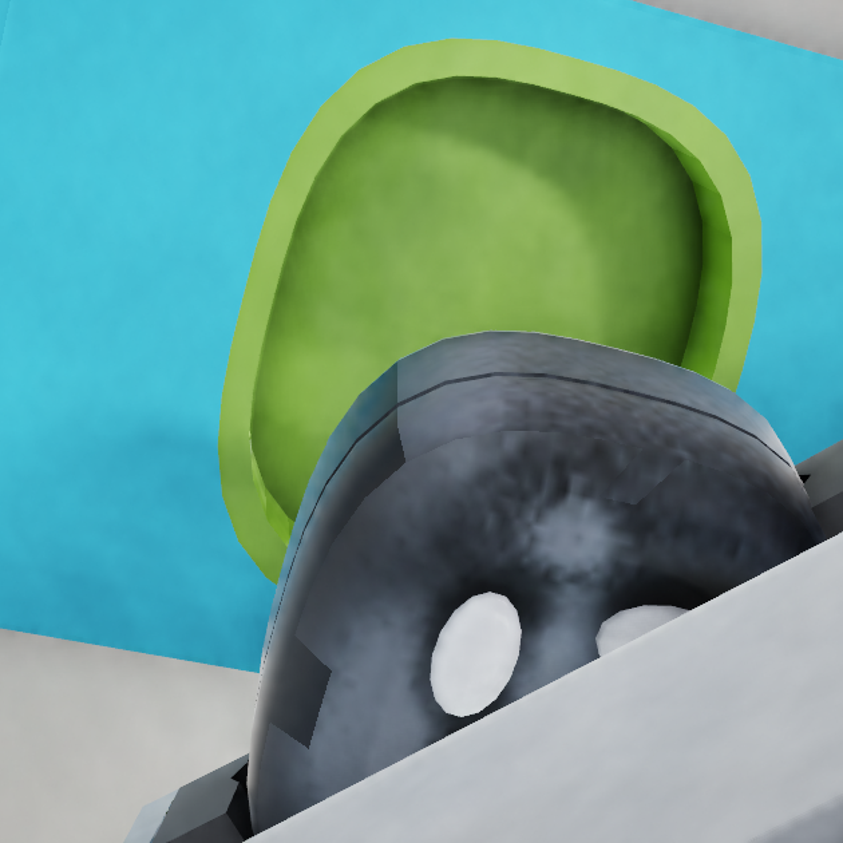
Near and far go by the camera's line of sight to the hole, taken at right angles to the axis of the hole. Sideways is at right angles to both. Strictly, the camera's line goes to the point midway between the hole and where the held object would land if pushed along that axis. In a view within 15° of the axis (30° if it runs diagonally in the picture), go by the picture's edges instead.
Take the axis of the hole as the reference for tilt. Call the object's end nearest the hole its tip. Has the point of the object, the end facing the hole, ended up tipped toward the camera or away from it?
Toward the camera
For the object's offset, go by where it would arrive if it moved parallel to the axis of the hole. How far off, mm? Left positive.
11 mm
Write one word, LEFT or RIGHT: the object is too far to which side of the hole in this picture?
LEFT
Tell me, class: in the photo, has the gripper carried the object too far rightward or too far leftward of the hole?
It has carried it too far leftward.
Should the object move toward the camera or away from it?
toward
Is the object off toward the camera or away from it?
away
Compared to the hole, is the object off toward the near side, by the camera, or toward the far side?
Toward the far side, 18 mm.
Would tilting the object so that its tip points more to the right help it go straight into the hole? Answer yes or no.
no
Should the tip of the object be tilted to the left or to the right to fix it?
The tip should be tilted to the left.
